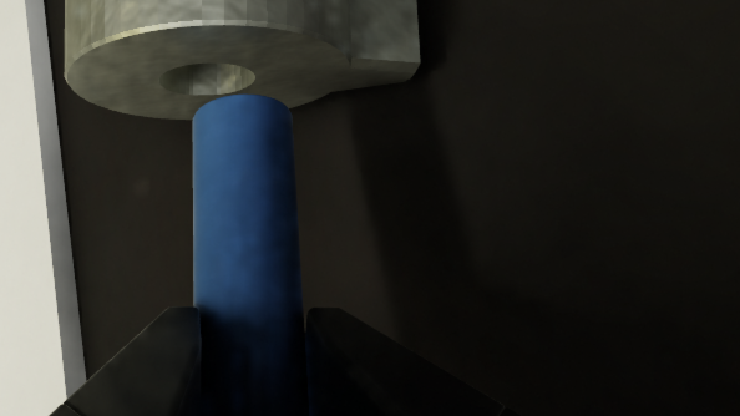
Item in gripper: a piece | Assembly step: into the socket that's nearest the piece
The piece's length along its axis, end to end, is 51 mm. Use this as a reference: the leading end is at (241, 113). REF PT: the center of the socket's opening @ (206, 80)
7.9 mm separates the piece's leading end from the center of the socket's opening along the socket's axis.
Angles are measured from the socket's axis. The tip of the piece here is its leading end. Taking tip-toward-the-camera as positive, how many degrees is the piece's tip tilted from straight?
-13.0 degrees
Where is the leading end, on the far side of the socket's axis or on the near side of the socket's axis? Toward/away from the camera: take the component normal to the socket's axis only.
near side
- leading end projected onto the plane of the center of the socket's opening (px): (240, 62)
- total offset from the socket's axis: 9.0 mm
